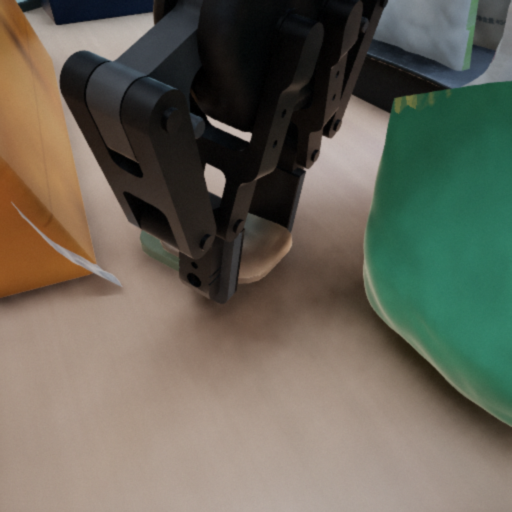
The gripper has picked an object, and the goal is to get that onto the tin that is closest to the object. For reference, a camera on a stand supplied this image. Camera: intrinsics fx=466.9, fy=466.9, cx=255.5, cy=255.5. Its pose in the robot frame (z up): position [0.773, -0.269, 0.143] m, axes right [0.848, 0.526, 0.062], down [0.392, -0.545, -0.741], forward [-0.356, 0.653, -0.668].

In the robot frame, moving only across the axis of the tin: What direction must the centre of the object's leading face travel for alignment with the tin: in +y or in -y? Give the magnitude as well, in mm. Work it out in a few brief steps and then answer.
Move right ≈ -10.1 mm, along [0.81, 0.58, 0.00]
Move away from the camera ≈ 7.8 mm, along [-0.58, 0.81, 0.00]
y: -10.1 × 0.58 + 7.8 × 0.81 = 0.5 mm
Final answer: +y, 0.5 mm
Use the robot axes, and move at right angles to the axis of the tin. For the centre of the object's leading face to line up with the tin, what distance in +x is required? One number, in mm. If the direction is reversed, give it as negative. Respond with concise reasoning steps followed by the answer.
Move right ≈ -10.1 mm, along [0.81, 0.58, 0.00]
Move away from the camera ≈ 7.8 mm, along [-0.58, 0.81, 0.00]
x: -10.1 × 0.81 + 7.8 × -0.58 = -12.7 mm
Final answer: -12.7
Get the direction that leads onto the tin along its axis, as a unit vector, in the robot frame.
[0.00, 0.00, -1.00]
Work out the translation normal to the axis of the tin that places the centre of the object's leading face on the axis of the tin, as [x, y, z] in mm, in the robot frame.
[-12.7, 0.5, 0.0]
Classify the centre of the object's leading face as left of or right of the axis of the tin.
right
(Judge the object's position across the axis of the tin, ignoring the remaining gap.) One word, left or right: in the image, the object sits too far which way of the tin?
right
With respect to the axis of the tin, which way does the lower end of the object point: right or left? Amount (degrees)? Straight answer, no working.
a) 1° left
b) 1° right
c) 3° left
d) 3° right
d
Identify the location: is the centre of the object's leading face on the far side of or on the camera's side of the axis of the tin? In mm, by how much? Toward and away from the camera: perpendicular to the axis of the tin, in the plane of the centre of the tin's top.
camera's side, 7.8 mm
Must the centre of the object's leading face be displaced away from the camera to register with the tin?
yes
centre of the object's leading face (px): (225, 242)
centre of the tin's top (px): (202, 237)
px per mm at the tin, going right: 2.2
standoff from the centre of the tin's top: 4.1 mm
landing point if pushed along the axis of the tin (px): (225, 249)
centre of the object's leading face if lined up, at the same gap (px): (202, 230)
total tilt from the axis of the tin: 3°
